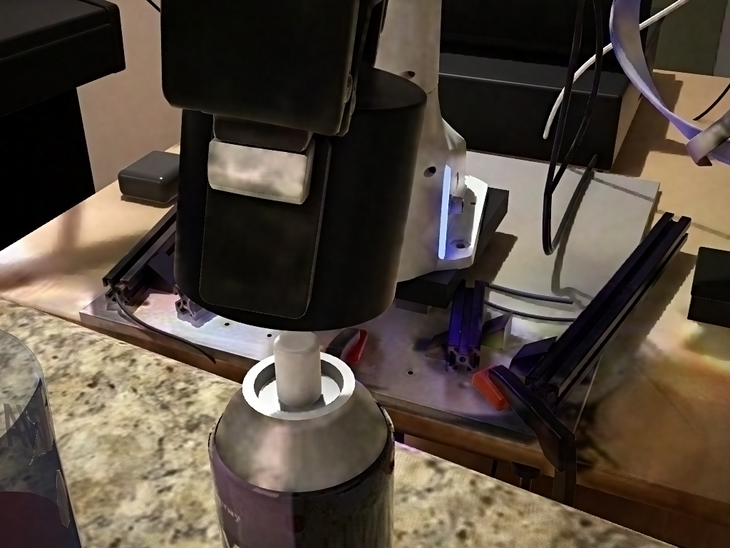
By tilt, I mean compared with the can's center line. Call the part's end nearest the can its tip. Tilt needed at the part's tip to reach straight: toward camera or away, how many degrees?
Away, 5°
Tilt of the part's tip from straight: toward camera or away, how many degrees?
Toward, 5°
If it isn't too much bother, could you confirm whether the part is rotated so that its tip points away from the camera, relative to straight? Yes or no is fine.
No
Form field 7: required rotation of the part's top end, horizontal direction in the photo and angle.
Left, 9°
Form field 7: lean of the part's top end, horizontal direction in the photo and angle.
Right, 9°
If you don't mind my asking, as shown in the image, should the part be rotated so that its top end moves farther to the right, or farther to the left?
Its top end should move 9° farther to the left.
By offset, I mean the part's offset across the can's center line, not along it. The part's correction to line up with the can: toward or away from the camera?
Away
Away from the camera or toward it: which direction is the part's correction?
Away from the camera.
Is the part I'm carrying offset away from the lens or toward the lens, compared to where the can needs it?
It's offset toward the lens.
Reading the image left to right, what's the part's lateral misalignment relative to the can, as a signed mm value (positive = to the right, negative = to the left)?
-1.6 mm
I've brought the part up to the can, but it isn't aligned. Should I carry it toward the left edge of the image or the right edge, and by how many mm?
The right edge, 1.6 mm
